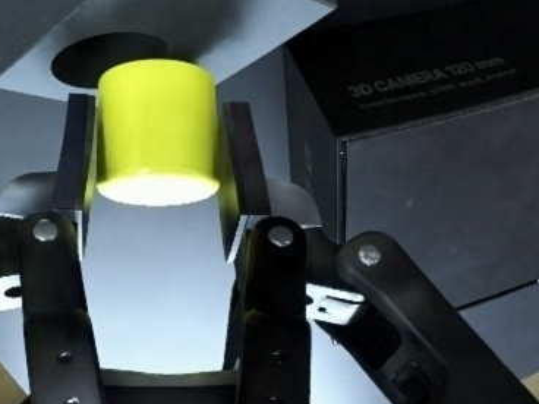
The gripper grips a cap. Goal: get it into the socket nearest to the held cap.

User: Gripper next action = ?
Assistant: Tilt the cap's tail end 10 degrees right, pivoting on its leading end. Move the cap 11 mm left and 4 mm towards the camera. Then slide it straight in.
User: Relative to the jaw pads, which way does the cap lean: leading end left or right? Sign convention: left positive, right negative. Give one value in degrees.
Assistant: 2
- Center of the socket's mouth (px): (110, 62)
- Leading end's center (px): (156, 85)
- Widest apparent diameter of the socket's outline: 121 px
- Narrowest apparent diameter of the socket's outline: 54 px
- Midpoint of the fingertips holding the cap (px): (157, 125)
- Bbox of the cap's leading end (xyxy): [98, 58, 214, 107]
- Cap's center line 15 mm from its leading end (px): (157, 137)
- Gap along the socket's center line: 7 mm
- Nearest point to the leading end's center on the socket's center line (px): (115, 86)
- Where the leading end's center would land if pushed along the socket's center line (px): (151, 62)
